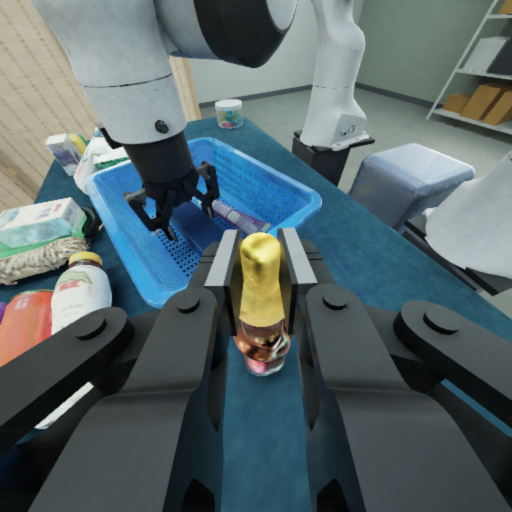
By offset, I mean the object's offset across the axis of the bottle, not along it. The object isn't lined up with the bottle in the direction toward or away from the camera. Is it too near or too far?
Too near
